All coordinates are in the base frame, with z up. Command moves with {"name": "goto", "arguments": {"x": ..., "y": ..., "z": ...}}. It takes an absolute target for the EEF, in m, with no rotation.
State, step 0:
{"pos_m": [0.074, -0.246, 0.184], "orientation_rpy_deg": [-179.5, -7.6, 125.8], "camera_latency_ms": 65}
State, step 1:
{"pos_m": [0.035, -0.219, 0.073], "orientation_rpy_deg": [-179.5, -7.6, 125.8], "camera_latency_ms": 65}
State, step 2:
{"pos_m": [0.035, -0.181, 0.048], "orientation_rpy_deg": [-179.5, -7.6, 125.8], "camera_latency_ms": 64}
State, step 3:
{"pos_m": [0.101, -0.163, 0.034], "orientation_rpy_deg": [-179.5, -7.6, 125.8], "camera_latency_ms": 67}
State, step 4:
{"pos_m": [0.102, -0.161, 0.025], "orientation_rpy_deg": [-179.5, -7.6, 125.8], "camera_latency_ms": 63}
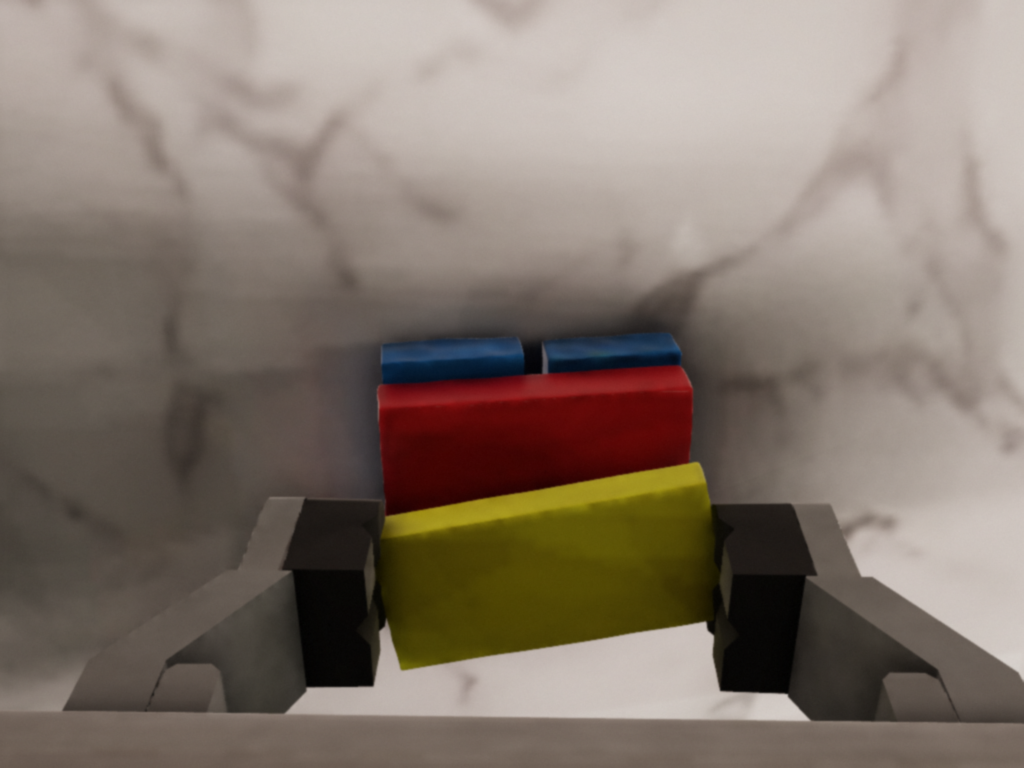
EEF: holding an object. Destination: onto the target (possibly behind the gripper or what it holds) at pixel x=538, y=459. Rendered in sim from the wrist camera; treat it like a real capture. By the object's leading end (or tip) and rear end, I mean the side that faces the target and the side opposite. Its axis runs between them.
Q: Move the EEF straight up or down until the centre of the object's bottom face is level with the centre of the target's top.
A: {"name": "goto", "arguments": {"x": 0.102, "y": -0.161, "z": 0.013}}
